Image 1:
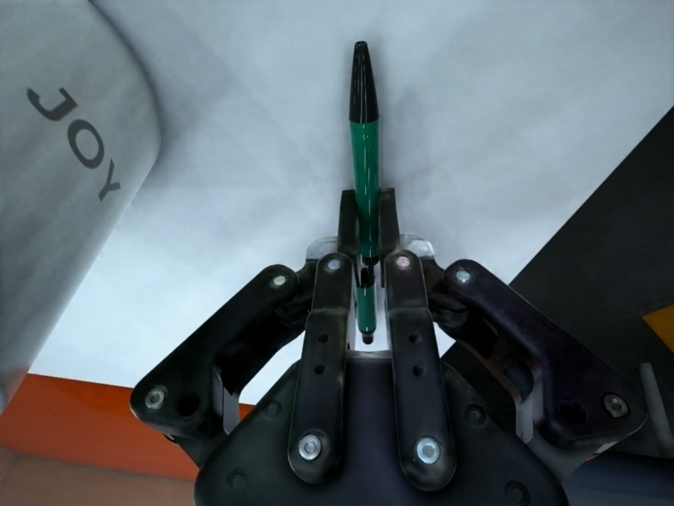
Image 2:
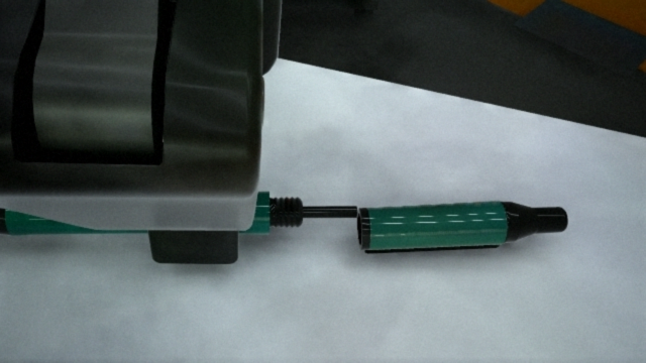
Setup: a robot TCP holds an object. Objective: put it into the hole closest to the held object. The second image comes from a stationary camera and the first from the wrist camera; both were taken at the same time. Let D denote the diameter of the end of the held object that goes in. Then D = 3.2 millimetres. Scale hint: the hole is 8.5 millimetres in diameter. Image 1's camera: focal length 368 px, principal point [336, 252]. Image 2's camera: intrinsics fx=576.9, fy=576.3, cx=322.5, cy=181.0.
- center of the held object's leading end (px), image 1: [371, 280]
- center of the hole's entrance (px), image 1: [364, 277]
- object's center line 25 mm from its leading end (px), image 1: [369, 245]
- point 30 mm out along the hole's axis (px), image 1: [361, 231]
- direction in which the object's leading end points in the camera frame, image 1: [0.10, 0.70, 0.71]
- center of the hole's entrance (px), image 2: [359, 229]
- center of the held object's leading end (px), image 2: [356, 211]
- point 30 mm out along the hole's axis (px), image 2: [246, 235]
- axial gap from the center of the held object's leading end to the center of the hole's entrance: 0.6 mm
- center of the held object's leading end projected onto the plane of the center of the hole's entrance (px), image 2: [358, 211]
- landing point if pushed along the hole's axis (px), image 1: [371, 281]
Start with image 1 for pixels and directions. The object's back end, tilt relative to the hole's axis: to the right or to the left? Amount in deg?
0°
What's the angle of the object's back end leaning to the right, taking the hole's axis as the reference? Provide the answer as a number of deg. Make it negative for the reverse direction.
0
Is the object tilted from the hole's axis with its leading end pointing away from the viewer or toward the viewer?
away
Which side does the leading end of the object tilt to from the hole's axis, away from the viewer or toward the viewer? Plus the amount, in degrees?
4° away
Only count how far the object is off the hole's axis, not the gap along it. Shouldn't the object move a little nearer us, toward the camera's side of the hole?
No
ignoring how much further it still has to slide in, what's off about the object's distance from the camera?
it's too close
